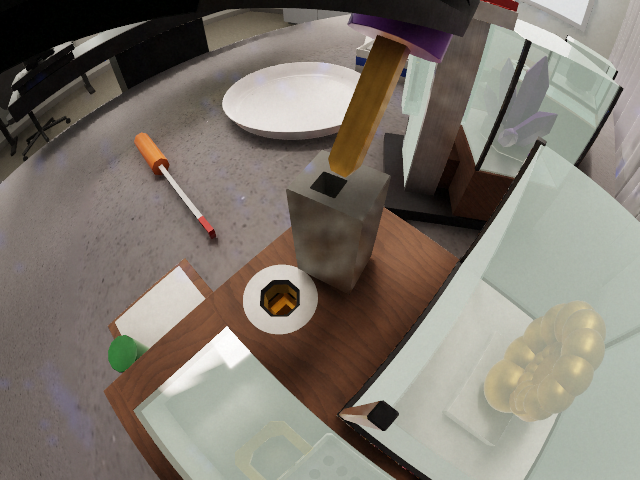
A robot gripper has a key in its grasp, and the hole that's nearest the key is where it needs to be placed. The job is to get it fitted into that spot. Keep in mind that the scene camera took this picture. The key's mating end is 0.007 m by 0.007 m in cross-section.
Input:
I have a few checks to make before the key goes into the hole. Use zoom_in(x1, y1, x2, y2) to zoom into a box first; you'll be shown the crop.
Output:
zoom_in(190, 40, 420, 270)
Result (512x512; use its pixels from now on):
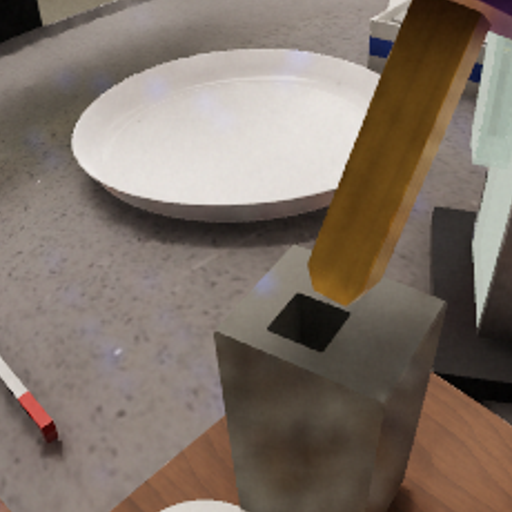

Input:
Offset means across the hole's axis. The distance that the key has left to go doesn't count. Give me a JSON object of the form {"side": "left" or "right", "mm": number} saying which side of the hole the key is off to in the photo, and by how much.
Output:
{"side": "right", "mm": 3.1}

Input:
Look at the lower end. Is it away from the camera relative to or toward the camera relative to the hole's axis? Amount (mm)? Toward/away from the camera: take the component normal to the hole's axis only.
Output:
toward, 3.5 mm

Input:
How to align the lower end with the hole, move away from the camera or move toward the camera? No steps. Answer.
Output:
away

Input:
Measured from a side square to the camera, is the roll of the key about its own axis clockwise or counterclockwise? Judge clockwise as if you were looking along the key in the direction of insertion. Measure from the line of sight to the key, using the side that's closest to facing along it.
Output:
clockwise

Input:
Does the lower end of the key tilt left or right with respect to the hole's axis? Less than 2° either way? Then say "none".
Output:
left

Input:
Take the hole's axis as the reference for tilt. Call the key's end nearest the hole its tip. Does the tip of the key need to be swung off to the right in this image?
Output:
Yes.

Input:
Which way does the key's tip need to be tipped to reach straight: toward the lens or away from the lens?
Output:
Away from the lens, by 21°.

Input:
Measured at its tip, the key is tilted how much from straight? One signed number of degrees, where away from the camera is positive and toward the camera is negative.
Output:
-21°

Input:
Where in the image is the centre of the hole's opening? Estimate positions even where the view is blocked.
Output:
(309, 321)

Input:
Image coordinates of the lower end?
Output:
(335, 295)

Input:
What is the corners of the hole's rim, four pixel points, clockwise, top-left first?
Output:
(297, 291), (352, 313), (322, 353), (265, 329)

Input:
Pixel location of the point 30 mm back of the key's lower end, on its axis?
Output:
(437, 48)

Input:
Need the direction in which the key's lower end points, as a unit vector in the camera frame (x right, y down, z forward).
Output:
[-0.32, 0.76, 0.56]

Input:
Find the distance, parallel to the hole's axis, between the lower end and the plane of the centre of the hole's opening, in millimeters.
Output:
8.0 mm

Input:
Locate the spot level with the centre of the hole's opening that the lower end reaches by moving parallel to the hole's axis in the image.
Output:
(333, 342)

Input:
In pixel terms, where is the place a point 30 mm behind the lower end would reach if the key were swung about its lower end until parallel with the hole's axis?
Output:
(347, 47)
